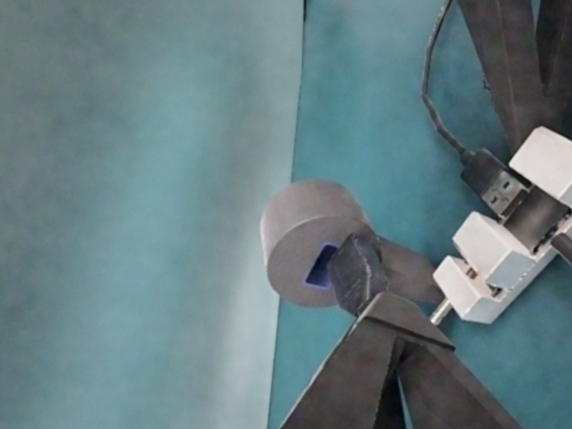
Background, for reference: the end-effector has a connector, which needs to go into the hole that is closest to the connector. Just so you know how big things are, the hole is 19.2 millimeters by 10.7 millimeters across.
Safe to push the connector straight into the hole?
No. Turn the connector 7.3° anticlockwise, as seen from its back end. Move the connector 9 mm to the left and 4 mm away from the viewer. Then slide it straight in.

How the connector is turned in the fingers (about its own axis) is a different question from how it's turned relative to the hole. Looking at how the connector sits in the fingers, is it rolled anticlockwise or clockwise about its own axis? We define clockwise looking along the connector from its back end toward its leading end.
clockwise
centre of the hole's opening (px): (326, 267)
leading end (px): (347, 253)
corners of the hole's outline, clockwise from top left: (325, 243), (350, 251), (328, 288), (303, 282)
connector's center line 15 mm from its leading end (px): (357, 278)
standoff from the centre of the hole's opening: 2 mm
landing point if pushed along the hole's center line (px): (346, 250)
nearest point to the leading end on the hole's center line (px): (327, 269)
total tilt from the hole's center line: 1.3°
